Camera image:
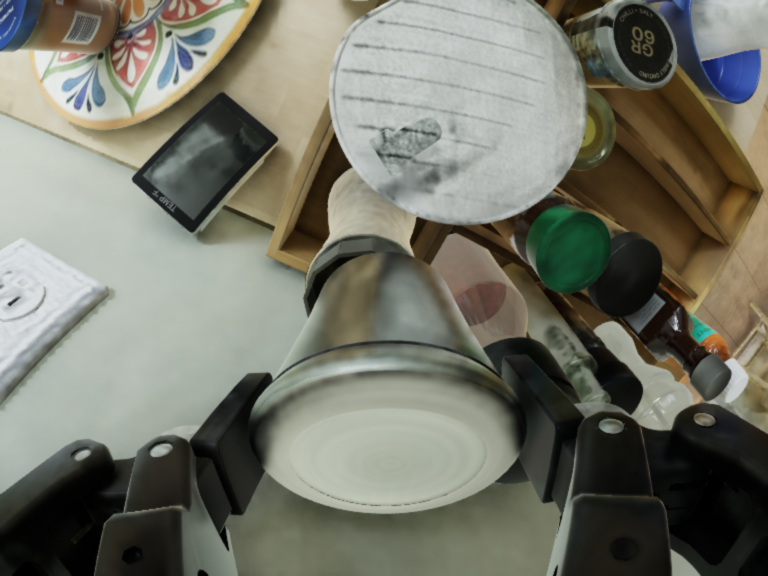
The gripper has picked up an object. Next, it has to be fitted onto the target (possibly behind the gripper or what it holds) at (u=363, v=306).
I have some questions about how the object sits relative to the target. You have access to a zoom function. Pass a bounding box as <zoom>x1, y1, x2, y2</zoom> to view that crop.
<zoom>190, 170, 580, 560</zoom>
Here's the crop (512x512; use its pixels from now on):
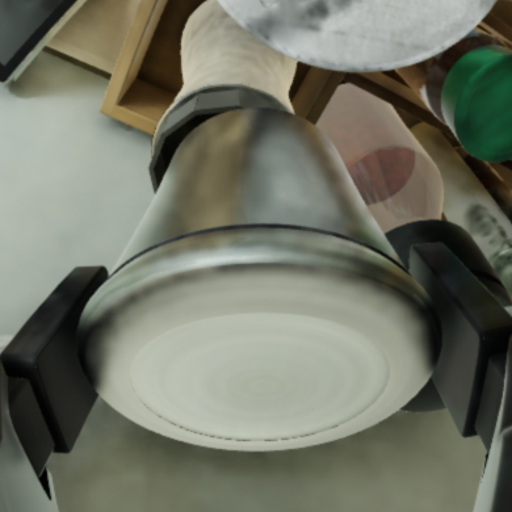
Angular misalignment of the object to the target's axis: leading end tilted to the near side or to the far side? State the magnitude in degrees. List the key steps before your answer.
If it were straight, the object would be seen about 32° from end-on
It's seen about 36° from end-on
Its back end leans 36 - 32 = 4° to the far side, so its leading end points to the near side
Final answer: near side, 4°
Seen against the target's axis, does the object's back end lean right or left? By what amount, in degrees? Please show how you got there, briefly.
Leading end at [256, 186]
50 mm back along its center line: [259, 340]
If it were straight, that would be at [258, 328]
The difference has a component of 1.9 px right
At about 5.37 px/mm, that's 1.9 / 5.37 = 0.4 mm
Its back end leans asin(0.4 / 50) = 0° that way
Final answer: 0°
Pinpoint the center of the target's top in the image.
[227, 179]
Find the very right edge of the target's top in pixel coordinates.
[306, 182]
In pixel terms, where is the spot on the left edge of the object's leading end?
[168, 183]
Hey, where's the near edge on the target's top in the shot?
[229, 105]
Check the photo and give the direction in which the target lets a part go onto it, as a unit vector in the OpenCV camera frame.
[0.00, -0.46, 0.89]
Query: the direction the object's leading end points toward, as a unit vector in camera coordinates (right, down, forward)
[-0.01, -0.53, 0.85]
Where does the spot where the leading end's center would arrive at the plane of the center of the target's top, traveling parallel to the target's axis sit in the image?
[256, 180]
